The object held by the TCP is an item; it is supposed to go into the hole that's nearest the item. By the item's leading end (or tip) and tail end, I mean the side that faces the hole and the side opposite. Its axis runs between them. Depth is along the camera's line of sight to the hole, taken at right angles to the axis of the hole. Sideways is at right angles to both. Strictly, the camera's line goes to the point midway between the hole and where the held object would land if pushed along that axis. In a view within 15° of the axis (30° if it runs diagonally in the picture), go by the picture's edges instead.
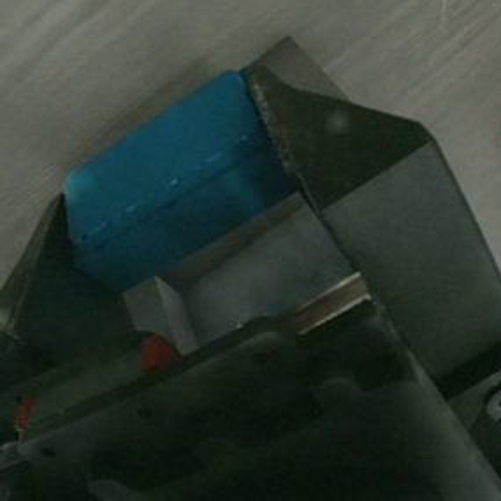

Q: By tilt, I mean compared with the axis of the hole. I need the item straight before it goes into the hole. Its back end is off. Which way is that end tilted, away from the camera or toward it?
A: Toward the camera.
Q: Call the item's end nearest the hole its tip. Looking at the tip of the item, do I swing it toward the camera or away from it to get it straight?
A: Toward
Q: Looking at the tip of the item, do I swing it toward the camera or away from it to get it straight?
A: Toward
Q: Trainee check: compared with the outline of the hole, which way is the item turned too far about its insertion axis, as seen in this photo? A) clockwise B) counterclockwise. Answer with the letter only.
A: A
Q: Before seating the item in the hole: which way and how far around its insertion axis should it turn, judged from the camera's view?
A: counterclockwise 6°
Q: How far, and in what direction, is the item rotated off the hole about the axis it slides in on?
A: 6 degrees clockwise
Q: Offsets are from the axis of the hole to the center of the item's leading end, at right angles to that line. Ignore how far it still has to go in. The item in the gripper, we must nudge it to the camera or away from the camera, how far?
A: To the camera, 13.2 mm.
